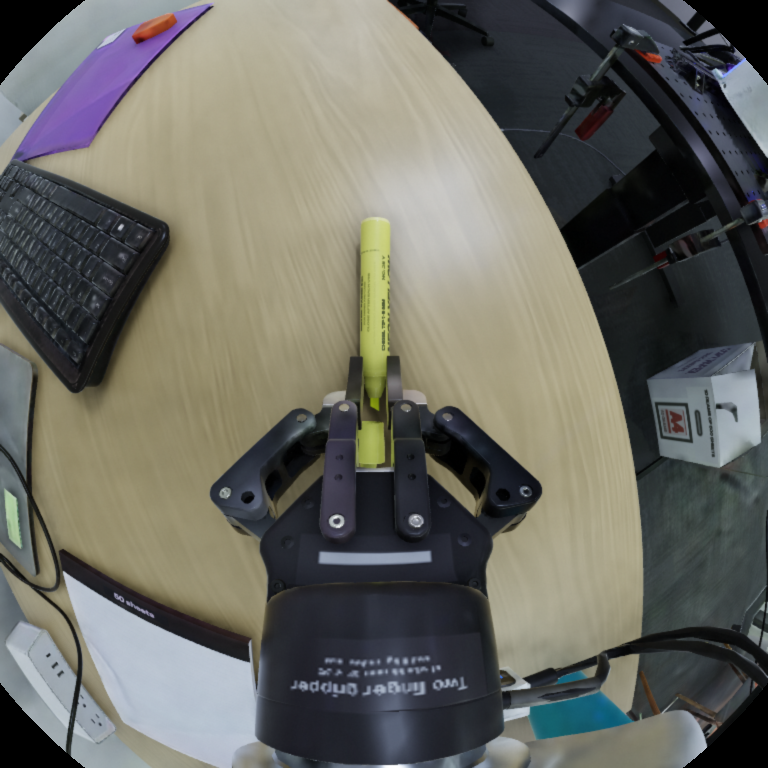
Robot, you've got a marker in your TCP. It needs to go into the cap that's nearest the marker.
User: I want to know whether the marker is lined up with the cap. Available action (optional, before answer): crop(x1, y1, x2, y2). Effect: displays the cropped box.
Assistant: crop(320, 360, 420, 460)
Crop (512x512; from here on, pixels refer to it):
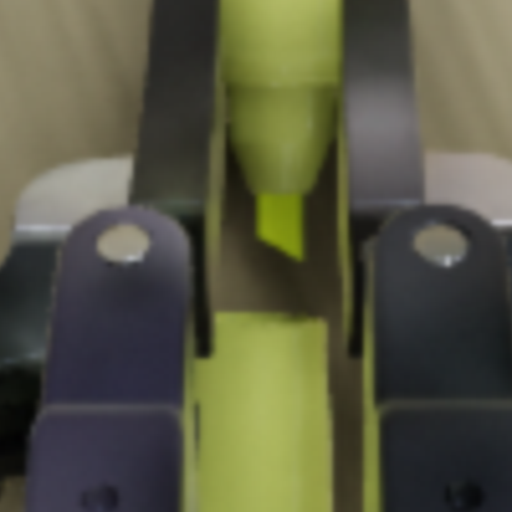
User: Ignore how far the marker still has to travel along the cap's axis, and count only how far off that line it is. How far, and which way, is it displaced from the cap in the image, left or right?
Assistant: 2.9 mm right
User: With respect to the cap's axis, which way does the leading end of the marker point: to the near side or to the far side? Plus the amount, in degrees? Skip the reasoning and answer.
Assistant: Far side, 4 degrees
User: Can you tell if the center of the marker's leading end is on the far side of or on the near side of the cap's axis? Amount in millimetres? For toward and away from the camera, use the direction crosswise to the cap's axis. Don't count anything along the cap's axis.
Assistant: Hard to tell from this view: somewhere between 21.0 mm to the near side and 6.0 mm to the far side. A closer look or another angle would help.
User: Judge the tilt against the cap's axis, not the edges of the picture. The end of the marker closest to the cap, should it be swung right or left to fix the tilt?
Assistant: It should be swung left.
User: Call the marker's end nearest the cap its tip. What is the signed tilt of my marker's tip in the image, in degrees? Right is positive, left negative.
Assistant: 3°
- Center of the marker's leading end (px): (289, 258)
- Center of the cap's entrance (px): (259, 318)
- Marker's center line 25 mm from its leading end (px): (289, 34)
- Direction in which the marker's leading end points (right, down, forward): [0.00, 1.00, 0.04]
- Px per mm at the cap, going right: 9.1
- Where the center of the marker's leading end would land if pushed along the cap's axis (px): (285, 318)
